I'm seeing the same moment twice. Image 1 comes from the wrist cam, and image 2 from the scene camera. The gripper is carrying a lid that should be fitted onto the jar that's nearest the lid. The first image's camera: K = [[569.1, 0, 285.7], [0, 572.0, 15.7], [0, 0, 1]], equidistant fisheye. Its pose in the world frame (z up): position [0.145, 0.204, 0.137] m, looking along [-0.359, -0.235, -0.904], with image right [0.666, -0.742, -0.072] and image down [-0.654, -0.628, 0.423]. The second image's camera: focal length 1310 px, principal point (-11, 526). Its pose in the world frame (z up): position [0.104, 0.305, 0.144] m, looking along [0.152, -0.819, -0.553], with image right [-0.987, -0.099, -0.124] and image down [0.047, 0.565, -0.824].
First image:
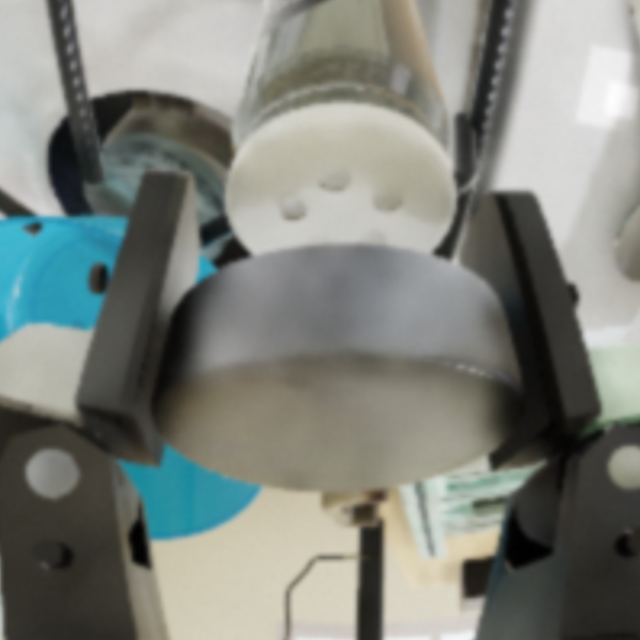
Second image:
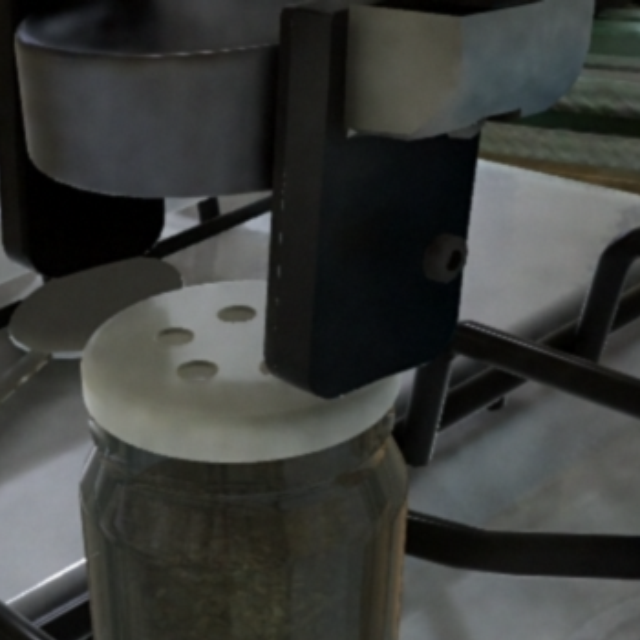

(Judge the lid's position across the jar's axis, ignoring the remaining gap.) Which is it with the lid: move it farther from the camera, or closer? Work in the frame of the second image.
Move it farther from the camera, 2 mm.
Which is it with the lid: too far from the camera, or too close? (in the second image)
Too close to the camera, 2 mm.
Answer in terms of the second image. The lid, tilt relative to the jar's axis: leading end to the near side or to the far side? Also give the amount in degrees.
Near side, 1°
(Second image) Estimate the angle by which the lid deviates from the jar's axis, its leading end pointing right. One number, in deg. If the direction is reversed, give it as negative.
1
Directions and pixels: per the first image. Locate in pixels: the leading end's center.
(337, 348)
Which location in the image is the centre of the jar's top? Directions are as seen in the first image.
(340, 217)
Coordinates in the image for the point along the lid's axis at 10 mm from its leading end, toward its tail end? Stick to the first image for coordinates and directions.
(337, 414)
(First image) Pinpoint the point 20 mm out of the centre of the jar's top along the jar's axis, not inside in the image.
(340, 314)
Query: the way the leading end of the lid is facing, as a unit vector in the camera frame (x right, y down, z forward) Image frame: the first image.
[0.05, -0.42, 0.90]
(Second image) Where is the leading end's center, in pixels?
(221, 131)
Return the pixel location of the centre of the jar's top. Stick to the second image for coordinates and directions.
(237, 342)
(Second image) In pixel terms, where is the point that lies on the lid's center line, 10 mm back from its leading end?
(218, 39)
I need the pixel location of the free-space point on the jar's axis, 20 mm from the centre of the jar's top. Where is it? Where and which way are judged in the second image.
(234, 186)
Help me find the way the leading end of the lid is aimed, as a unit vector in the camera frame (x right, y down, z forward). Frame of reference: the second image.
[0.14, 0.83, 0.54]
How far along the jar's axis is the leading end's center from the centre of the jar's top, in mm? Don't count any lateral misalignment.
27 mm
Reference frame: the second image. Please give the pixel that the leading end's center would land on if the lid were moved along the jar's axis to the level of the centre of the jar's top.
(227, 350)
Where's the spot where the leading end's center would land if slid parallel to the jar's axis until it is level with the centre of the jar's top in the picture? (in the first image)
(338, 207)
